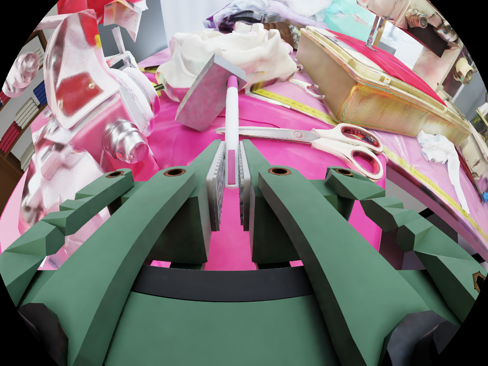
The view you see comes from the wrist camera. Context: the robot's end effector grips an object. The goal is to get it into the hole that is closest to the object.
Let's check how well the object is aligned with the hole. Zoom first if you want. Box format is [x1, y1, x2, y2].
[170, 30, 270, 130]
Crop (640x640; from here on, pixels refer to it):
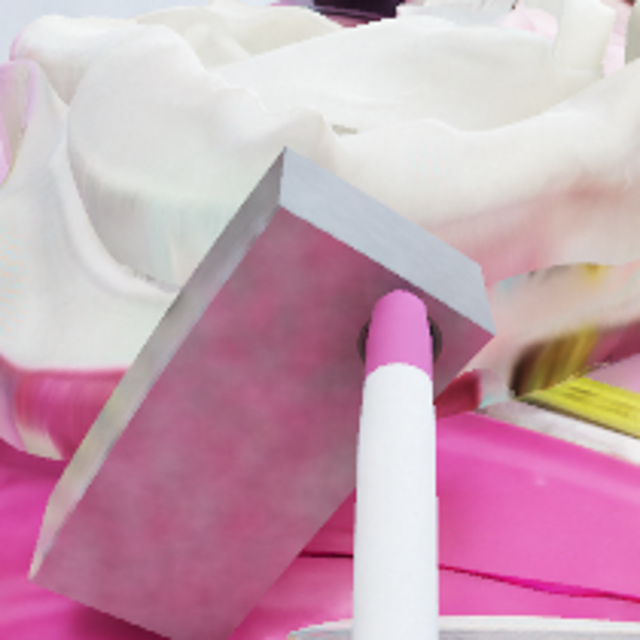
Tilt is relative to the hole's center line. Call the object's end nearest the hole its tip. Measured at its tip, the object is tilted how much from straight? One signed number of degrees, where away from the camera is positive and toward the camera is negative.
-14°
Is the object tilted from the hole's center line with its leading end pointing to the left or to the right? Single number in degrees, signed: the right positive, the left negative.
4
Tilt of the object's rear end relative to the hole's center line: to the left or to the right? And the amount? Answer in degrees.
left, 4°
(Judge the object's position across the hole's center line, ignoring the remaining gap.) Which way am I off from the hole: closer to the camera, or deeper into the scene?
Closer to the camera.
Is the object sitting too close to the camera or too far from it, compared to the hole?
Too close
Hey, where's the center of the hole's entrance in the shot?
[400, 343]
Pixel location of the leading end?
[399, 301]
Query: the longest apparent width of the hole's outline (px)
74 px
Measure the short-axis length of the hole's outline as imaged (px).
61 px
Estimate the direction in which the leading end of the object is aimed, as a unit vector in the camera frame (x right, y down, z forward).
[-0.02, -0.96, 0.26]
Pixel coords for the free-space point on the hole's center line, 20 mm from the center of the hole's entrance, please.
[407, 419]
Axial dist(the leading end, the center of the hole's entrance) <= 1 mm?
yes
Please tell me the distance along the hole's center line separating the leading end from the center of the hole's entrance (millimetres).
0.6 mm
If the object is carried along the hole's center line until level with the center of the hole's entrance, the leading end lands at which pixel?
[399, 299]
